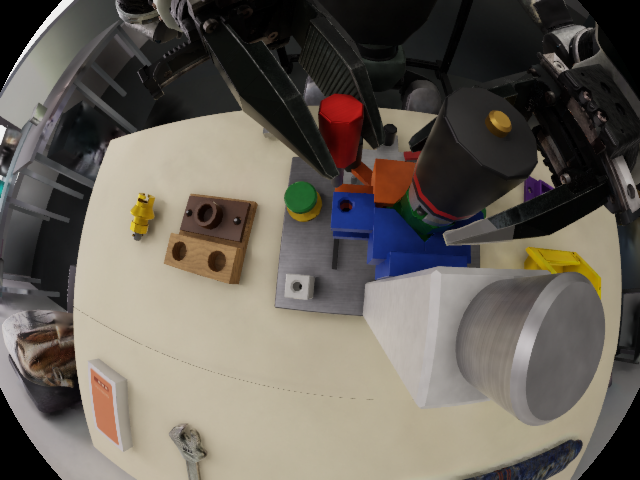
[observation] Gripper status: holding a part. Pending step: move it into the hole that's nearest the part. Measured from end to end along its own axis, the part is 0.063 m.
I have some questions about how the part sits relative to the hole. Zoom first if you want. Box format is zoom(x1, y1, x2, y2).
zoom(290, 130, 390, 230)
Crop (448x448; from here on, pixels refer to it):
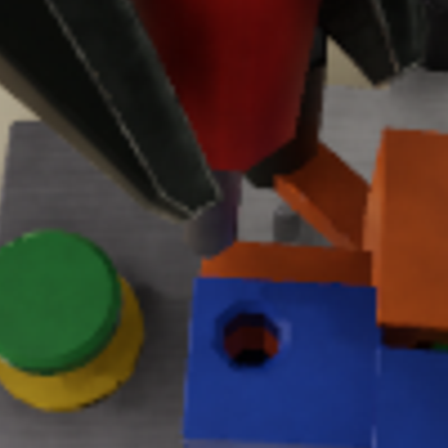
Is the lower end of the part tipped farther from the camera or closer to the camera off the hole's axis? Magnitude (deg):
1° closer
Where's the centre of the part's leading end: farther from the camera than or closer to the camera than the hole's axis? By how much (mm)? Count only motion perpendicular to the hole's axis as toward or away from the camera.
9.0 mm farther
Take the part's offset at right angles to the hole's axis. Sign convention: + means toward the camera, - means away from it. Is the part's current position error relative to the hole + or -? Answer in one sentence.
The error is -.
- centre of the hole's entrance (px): (251, 335)
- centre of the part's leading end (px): (207, 250)
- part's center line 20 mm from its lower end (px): (212, 172)
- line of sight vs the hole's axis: 19°
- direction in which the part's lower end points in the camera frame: [0.03, 0.22, 0.98]
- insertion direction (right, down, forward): [0.11, 0.19, 0.98]
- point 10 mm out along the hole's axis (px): (250, 308)
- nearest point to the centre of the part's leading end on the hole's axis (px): (251, 315)
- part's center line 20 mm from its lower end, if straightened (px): (198, 176)
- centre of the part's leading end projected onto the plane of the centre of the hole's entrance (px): (209, 273)
